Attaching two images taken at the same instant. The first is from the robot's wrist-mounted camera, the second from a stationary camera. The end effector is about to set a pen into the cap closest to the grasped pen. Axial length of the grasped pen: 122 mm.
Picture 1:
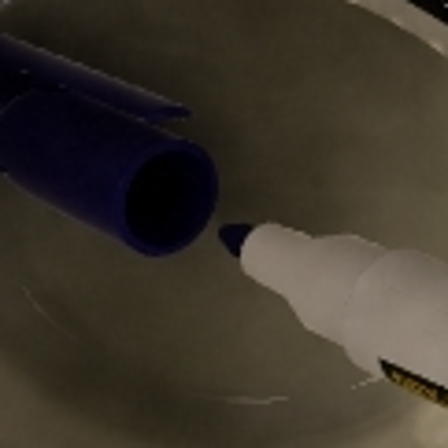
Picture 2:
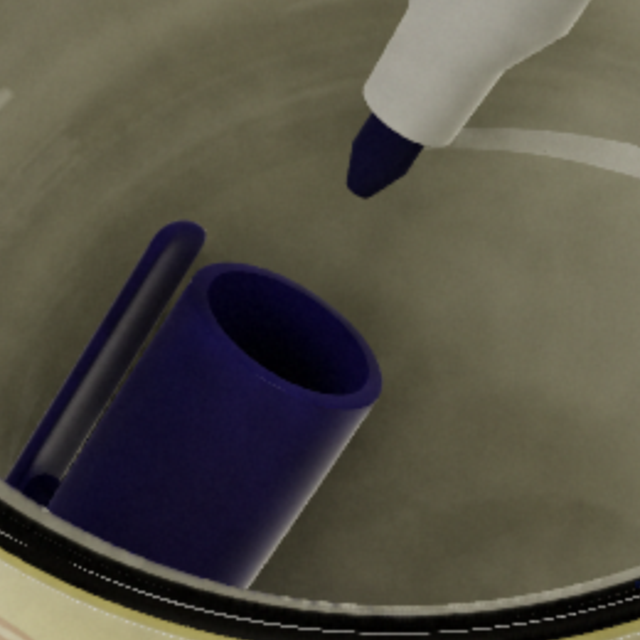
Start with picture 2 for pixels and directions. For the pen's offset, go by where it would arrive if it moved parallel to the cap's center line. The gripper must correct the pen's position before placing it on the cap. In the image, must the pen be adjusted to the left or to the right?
To the right

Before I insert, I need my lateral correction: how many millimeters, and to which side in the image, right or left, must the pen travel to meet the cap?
1.5 mm, right

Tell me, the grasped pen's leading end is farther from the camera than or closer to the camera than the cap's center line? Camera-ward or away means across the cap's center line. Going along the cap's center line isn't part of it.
Closer

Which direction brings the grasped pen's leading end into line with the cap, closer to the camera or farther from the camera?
Farther
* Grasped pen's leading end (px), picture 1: (222, 231)
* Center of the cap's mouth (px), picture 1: (169, 199)
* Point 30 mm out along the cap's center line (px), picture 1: (335, 278)
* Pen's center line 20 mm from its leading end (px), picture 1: (338, 285)
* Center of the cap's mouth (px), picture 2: (288, 333)
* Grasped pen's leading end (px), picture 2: (354, 194)
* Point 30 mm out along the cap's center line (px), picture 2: (500, 11)
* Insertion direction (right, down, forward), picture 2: [-0.48, 0.74, 0.48]
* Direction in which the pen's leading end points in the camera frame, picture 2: [-0.48, 0.74, 0.47]
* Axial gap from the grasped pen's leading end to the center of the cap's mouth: 13.1 mm
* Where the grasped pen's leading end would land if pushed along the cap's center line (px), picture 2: (263, 333)
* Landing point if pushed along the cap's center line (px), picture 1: (152, 197)
